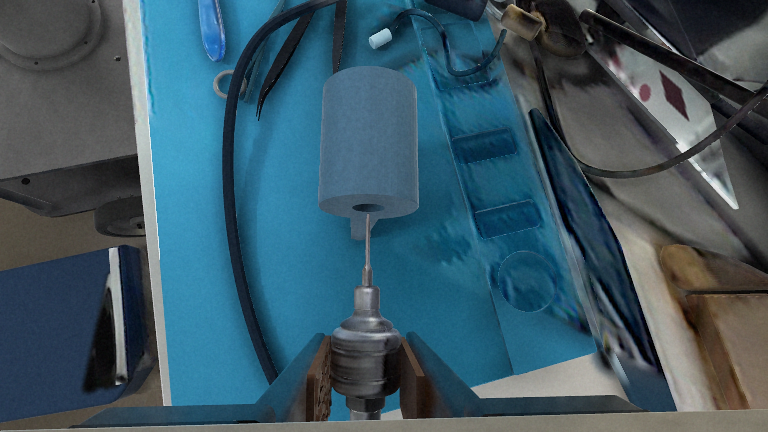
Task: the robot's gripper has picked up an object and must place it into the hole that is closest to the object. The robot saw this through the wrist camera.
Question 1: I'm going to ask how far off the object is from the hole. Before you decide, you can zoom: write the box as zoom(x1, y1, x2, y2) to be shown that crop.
zoom(270, 180, 420, 330)
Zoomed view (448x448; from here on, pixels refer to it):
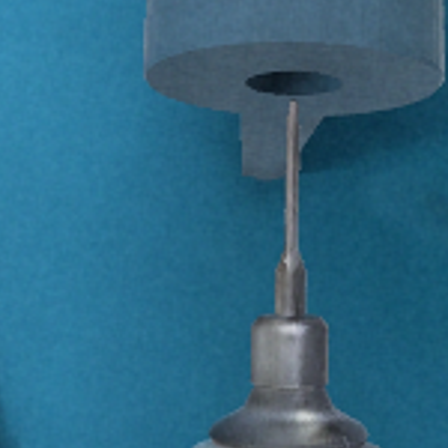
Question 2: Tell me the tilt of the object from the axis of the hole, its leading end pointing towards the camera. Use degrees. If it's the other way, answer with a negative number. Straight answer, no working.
8
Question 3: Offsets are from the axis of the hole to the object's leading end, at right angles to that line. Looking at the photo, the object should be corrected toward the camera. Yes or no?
No
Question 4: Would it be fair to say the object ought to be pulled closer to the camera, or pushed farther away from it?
pushed
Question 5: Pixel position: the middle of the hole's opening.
(294, 83)
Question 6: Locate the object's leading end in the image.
(294, 99)
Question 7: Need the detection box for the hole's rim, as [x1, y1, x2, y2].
[244, 71, 343, 95]
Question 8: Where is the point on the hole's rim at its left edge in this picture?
(244, 83)
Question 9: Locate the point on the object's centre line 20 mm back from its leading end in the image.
(290, 263)
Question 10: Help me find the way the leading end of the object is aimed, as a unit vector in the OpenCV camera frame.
[0.01, -1.00, 0.09]
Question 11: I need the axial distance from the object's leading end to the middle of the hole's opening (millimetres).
2.8 mm
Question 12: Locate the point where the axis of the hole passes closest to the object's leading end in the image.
(293, 105)
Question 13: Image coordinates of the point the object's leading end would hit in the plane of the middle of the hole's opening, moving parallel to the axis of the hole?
(294, 77)
